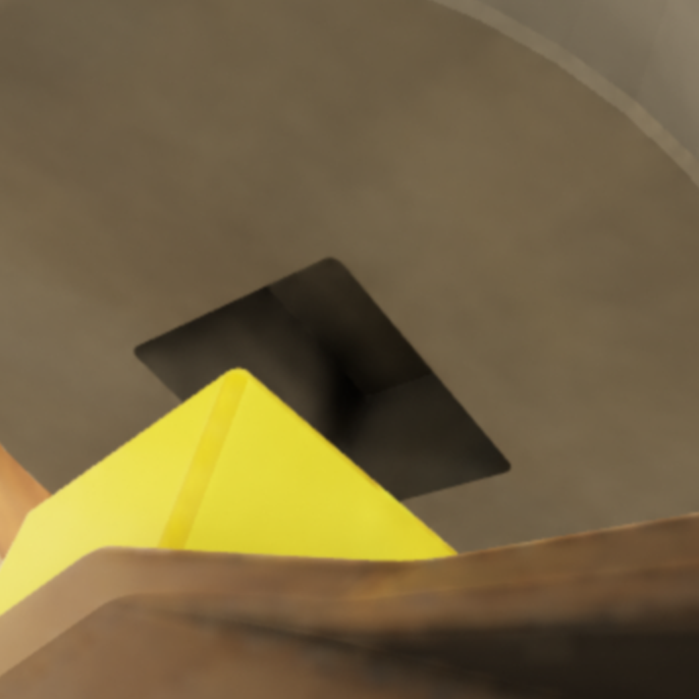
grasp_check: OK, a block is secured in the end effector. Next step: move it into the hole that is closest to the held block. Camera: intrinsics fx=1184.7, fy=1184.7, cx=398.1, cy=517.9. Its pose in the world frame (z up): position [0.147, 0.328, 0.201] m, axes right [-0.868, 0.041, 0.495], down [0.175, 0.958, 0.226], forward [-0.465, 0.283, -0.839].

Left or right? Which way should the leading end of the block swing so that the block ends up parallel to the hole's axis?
right
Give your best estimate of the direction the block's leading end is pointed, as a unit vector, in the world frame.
[-0.58, -0.50, -0.64]
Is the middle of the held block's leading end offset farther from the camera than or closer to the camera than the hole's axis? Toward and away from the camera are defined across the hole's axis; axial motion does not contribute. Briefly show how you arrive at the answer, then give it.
Leading end at (255, 542), hole at (319, 409)
Gap along the axis ≈ 24.7 mm
Pushed straight in, it lands at (347, 348)
Its miss has a component of 67.0 px closer to the camera
Scale that way ≈ 6.38 px/mm
Offset = 67.0 / 6.38 = 10.5 mm
=> closer
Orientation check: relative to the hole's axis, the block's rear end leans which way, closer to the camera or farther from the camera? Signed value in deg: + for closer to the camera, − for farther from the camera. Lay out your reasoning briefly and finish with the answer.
If it were straight, the block would be seen about 58° from end-on
It's seen about 51° from end-on
Its rear end leans 58 - 51 = 7° closer to the camera, so its leading end points farther from the camera
=> 7
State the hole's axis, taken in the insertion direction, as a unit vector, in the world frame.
[-0.66, -0.55, -0.51]
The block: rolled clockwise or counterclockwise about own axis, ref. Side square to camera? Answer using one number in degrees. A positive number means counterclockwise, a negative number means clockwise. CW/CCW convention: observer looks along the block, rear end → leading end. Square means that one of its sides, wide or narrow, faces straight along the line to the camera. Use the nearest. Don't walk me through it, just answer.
-30
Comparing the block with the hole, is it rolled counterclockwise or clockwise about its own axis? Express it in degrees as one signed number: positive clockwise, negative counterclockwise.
-6
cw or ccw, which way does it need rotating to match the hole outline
cw
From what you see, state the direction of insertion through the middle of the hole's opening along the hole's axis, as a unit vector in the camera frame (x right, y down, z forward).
[0.30, -0.76, 0.58]
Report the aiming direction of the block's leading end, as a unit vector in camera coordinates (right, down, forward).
[0.16, -0.73, 0.67]
